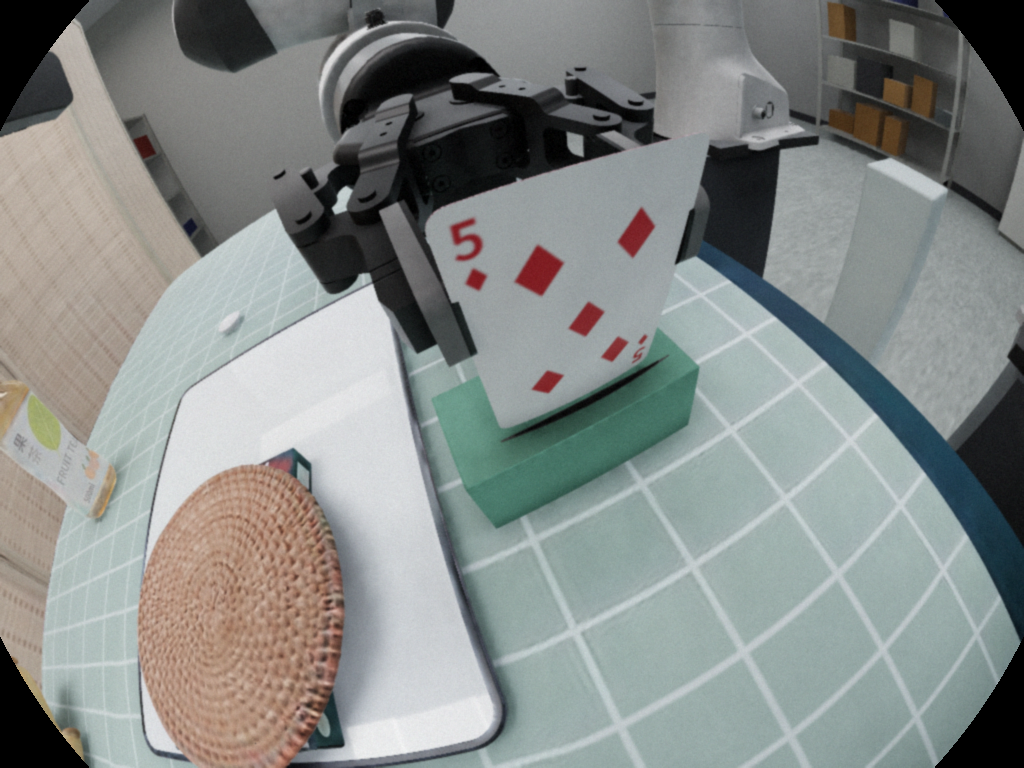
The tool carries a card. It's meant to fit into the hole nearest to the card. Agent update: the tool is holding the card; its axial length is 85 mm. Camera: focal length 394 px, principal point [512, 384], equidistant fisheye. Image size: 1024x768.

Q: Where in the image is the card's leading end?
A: [578, 394]
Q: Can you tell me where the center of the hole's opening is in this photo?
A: [592, 399]
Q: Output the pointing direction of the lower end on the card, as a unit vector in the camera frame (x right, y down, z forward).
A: [0.11, 0.45, 0.89]
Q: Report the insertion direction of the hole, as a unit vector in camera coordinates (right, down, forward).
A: [0.23, 0.64, 0.74]
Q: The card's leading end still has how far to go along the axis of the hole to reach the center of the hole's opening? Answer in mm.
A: 2.2 mm
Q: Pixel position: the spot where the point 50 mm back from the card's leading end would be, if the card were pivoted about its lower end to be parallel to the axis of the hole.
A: [554, 266]
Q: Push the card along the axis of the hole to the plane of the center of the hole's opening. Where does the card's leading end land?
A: [579, 399]
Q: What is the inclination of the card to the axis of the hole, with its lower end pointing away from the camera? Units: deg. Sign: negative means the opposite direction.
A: 13.9
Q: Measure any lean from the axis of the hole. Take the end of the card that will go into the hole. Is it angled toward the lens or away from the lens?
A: Away from the lens
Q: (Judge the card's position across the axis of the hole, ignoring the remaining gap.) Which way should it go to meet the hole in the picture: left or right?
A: Right
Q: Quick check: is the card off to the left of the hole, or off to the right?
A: It's off to the left.
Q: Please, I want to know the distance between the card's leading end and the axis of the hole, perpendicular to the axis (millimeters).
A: 4.4 mm
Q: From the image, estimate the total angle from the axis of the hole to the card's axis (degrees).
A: 15.4°
